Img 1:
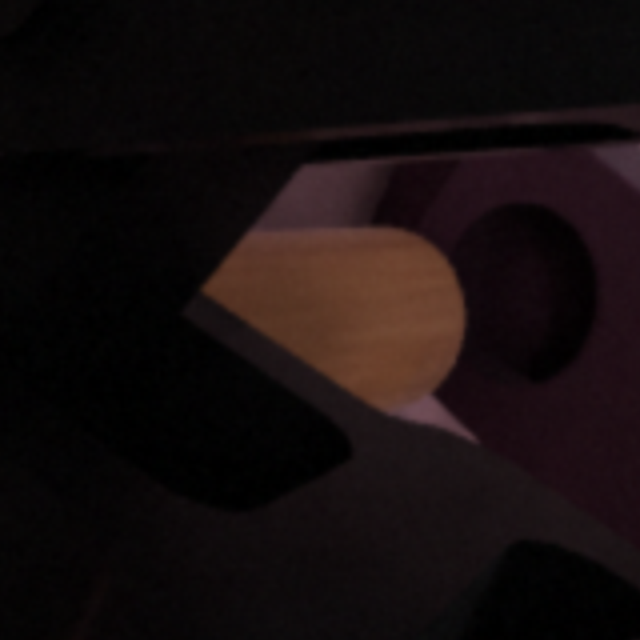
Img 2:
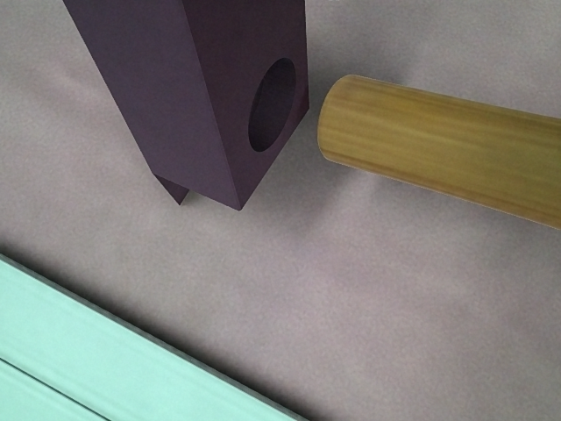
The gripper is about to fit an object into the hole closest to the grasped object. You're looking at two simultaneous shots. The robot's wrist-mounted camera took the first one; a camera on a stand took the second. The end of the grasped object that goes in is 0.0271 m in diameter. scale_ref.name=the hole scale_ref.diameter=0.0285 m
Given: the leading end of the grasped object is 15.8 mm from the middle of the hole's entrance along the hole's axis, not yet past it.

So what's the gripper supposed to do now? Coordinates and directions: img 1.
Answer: Swing the object's back end 3° toward the top of the picture and 12° to the far side, pivoting on its leading end. Shift the object 4 mm toward the top of the picture and 14 mm to the near side. Then guide it straight in.

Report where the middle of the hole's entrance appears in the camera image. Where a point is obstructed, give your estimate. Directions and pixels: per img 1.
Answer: (517, 292)

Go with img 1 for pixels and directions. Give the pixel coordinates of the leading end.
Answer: (386, 316)

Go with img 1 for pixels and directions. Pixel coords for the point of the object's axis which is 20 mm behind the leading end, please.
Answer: (330, 325)

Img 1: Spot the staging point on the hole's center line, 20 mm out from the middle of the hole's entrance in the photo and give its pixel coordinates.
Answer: (451, 290)

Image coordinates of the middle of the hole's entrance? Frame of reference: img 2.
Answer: (273, 106)

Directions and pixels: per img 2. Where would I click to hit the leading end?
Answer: (338, 117)

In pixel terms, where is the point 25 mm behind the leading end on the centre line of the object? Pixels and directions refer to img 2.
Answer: (413, 136)

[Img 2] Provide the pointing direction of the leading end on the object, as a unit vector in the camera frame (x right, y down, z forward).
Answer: [-0.80, -0.32, 0.51]

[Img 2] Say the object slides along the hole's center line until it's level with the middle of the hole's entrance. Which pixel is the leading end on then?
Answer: (293, 102)

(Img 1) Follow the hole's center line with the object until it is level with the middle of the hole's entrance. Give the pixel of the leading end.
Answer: (441, 316)

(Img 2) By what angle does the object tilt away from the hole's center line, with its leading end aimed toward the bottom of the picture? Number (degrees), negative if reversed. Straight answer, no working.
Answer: 4

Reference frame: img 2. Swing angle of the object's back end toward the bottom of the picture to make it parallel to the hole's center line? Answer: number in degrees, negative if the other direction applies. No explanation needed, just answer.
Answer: 4

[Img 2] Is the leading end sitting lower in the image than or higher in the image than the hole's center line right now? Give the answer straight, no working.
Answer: higher

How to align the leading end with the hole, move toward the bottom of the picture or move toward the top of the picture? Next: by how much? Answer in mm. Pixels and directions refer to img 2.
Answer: down, 3 mm
